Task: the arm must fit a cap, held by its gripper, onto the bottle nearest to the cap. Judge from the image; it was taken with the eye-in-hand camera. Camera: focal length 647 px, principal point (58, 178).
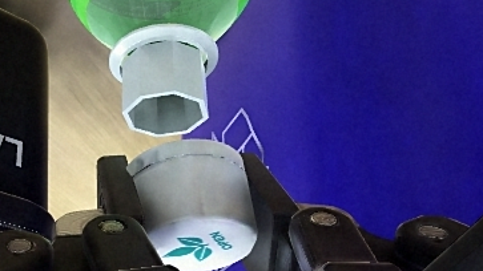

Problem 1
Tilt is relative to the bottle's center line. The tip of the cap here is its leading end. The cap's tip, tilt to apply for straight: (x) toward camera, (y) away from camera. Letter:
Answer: x

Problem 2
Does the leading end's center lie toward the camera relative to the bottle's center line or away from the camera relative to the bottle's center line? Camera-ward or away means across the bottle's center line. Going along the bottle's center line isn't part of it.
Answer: toward

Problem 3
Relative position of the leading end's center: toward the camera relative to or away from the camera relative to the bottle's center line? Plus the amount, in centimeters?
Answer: toward, 1.31 cm

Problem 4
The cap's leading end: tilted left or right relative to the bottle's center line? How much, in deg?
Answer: left, 5.3 degrees

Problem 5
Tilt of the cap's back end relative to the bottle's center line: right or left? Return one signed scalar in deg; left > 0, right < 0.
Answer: -5.3

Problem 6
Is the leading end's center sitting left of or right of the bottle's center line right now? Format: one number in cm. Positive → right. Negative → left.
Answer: 0.36

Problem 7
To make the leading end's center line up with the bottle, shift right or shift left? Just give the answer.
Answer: left

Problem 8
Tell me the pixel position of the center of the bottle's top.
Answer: (165, 115)

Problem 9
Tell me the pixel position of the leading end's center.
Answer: (181, 173)

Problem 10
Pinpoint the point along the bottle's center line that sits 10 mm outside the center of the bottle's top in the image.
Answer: (166, 146)

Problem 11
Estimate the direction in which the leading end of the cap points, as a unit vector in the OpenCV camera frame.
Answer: [-0.03, -0.84, 0.54]

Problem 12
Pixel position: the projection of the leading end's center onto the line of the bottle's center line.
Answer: (168, 196)

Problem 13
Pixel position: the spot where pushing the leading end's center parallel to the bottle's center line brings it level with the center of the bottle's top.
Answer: (177, 88)
